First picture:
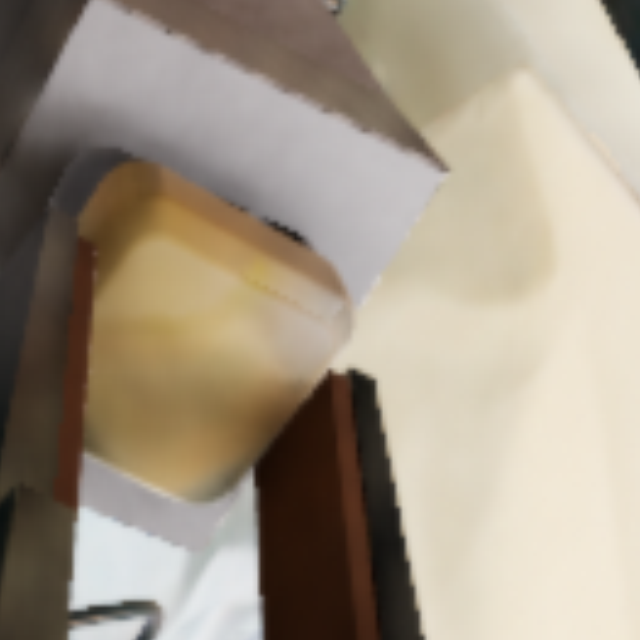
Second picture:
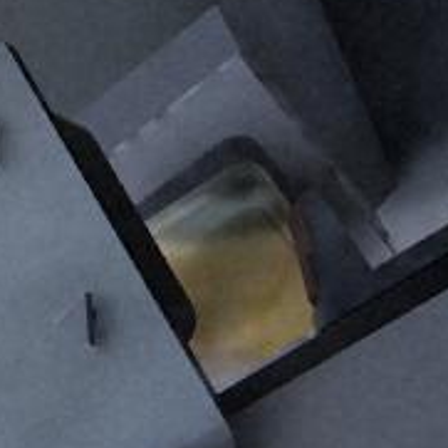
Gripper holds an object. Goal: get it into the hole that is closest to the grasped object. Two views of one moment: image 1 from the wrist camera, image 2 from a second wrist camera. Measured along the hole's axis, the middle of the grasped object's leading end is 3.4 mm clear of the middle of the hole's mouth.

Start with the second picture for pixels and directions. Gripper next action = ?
Swing the object's rear end 3.0 degrees away from the camera, pivoting on its leading end. Twist it 3.6 degrees counterclockwise, as seen from its rear end. Move the object 1 mm right and 2 mm towards the camera. Then guide it straight in.
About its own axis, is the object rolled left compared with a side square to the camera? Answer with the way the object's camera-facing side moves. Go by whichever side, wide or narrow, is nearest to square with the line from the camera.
Yes
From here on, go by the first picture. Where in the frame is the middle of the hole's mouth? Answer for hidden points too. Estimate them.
(143, 313)
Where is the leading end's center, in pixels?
(166, 318)
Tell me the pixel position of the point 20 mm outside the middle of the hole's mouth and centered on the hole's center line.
(167, 392)
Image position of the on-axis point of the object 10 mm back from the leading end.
(176, 360)
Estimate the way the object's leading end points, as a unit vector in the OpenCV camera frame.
[-0.06, -0.50, 0.87]
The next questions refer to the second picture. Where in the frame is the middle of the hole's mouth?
(221, 243)
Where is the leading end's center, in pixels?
(223, 263)
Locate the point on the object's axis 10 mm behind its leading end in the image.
(230, 290)
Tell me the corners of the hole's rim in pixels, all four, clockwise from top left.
(93, 236), (242, 123), (345, 250), (203, 347)
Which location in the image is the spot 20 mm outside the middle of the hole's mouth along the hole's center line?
(239, 301)
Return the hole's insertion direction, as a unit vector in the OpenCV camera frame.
[-0.09, -0.54, 0.83]
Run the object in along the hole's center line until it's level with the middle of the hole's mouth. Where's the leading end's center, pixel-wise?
(220, 254)
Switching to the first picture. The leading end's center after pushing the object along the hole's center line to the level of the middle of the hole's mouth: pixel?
(162, 306)
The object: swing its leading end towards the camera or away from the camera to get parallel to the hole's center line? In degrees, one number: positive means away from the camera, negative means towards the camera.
1.9
